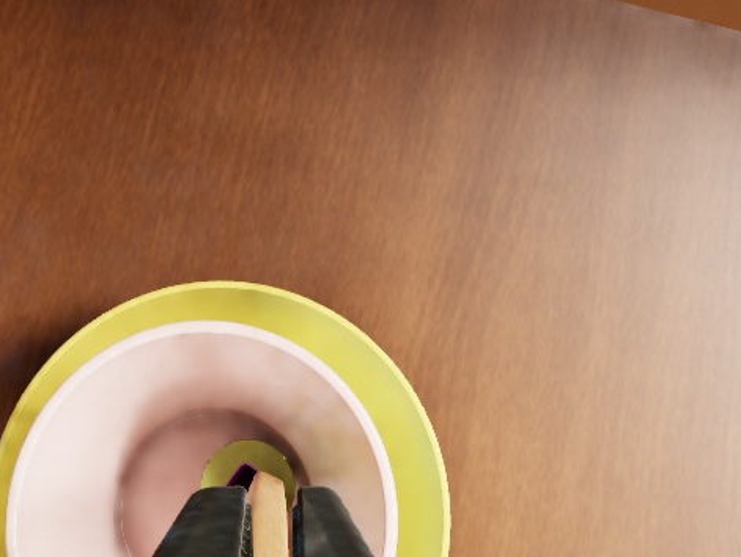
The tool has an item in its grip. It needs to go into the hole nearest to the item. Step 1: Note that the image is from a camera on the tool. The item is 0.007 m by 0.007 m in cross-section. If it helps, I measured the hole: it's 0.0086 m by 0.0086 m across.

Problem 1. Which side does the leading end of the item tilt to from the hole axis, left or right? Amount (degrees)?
right, 0.3°
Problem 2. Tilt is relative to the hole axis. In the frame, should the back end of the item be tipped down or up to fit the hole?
up
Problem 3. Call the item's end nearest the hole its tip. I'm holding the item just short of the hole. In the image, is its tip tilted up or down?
Up
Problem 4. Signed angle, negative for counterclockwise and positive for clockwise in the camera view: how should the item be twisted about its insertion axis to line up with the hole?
13.8°
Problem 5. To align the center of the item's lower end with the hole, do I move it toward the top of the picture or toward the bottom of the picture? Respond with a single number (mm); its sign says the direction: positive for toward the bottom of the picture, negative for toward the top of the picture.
-0.3
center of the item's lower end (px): (265, 489)
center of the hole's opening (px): (247, 488)
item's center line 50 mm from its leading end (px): (263, 506)
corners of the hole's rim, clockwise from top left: (244, 461), (273, 484), (250, 515), (221, 491)
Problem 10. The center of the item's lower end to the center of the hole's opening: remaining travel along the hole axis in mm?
Hard to tell when looking along the axis: roughly 0 to 18 mm. A look from the side would settle it.
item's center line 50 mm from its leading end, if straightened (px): (265, 487)
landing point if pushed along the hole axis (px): (265, 489)
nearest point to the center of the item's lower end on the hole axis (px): (247, 487)
